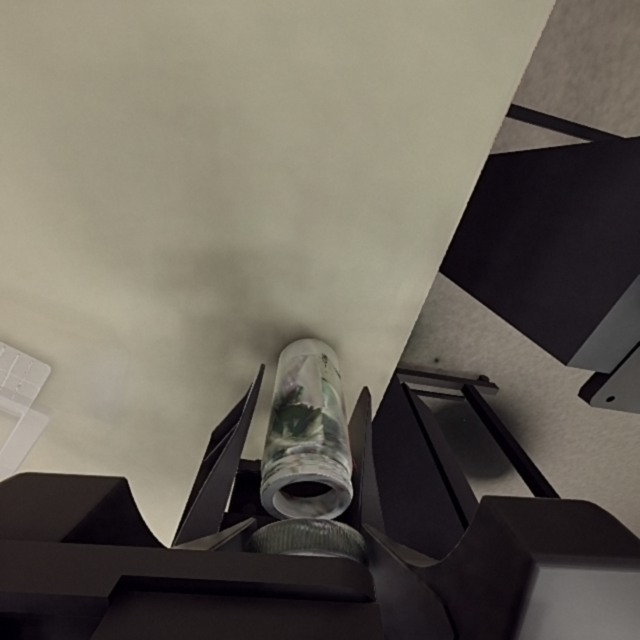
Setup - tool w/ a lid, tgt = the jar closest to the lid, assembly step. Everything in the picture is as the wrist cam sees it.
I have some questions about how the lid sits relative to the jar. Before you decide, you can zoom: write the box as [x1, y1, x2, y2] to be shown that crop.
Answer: [200, 430, 410, 640]
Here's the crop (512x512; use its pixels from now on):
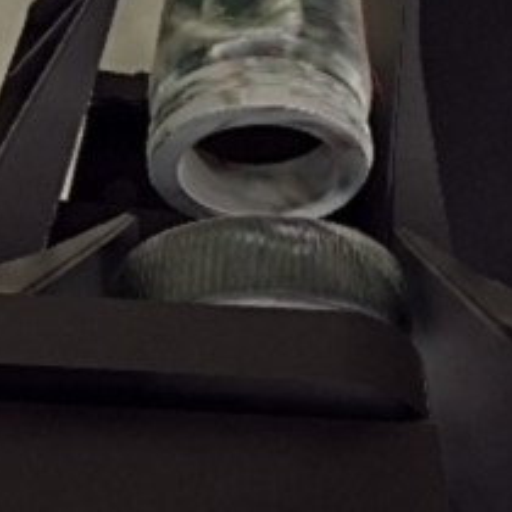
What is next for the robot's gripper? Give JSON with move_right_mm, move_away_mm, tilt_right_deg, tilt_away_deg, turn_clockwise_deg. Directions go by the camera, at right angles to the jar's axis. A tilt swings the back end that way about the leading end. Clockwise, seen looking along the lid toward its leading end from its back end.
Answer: {"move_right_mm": -0.3, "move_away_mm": -3.0, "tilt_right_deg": 1, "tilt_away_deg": -1, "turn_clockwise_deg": 0}
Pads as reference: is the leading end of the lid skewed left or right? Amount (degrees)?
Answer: Hard to tell from this view: somewhere between 22 deg left and 18 deg right. A closer look or another angle would help.
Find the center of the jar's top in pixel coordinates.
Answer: (259, 173)
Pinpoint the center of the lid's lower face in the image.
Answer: (259, 286)
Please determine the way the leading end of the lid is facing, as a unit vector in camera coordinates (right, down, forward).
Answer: [-0.02, -0.49, 0.87]
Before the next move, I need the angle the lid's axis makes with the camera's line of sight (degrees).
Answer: 70 deg
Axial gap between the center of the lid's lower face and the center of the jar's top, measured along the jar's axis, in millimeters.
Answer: 18 mm
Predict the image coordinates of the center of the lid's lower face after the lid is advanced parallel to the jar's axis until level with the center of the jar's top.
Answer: (260, 181)
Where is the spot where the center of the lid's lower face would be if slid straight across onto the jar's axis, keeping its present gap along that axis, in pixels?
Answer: (258, 278)
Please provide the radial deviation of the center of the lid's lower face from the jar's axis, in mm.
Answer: 3 mm
